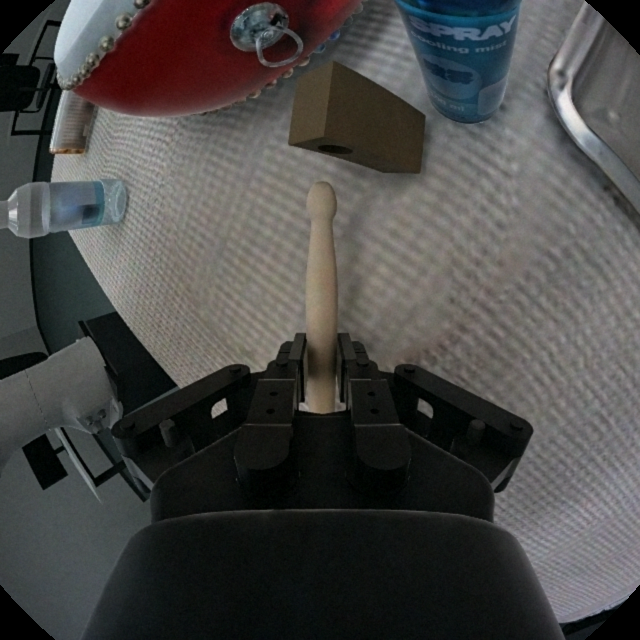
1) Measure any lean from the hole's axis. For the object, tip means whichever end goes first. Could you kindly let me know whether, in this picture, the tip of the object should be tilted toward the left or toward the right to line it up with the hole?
The tip should be tilted toward the right.
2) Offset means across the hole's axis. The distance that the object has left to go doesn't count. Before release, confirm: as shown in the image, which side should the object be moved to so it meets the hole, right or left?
Right
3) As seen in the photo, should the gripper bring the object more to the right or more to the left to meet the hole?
It should bring it more to the right.
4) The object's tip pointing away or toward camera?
toward
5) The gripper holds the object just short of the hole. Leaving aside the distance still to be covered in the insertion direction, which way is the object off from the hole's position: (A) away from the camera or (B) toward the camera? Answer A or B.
A
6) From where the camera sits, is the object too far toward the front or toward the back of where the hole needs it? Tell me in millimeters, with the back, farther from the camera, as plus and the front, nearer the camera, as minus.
+8 mm
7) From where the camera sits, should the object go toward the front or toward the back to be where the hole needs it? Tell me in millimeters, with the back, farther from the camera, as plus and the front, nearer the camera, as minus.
-8 mm
